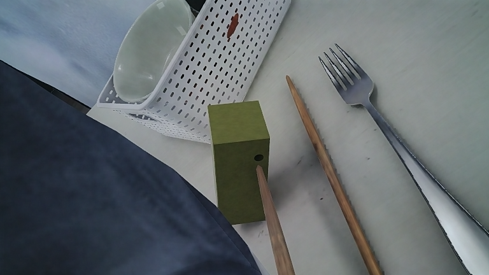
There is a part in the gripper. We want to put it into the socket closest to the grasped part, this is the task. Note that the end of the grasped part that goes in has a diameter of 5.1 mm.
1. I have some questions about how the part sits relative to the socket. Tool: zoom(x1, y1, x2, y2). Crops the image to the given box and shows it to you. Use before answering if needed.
zoom(200, 140, 300, 240)
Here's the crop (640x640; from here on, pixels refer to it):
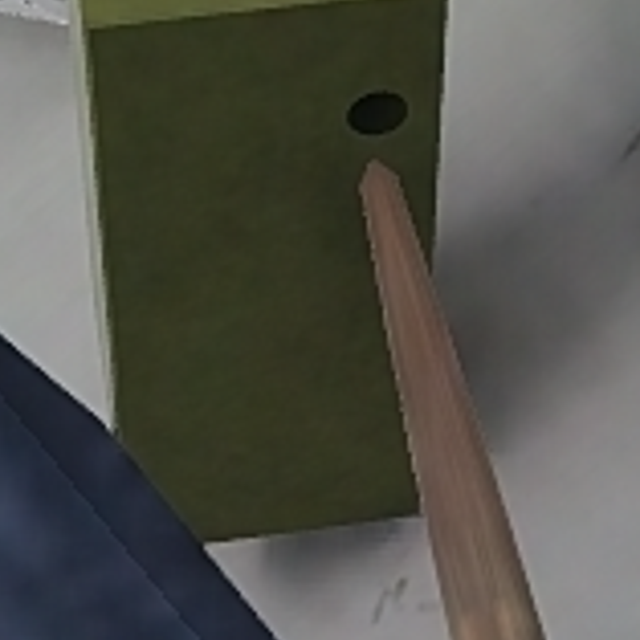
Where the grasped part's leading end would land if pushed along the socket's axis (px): (365, 129)

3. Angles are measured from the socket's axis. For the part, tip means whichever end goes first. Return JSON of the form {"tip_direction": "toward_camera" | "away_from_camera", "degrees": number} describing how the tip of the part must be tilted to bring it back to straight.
{"tip_direction": "toward_camera", "degrees": 12}
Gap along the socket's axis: 5 mm
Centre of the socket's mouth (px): (377, 113)

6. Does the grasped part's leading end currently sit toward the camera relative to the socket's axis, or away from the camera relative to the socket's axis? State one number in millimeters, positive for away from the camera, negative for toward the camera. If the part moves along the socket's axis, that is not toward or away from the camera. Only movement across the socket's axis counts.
2

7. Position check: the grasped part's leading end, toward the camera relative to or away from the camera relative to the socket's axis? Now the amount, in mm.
Away, 2 mm
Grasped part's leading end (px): (374, 165)
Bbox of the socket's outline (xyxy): [347, 91, 407, 135]
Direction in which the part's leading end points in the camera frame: [-0.11, -0.50, 0.86]
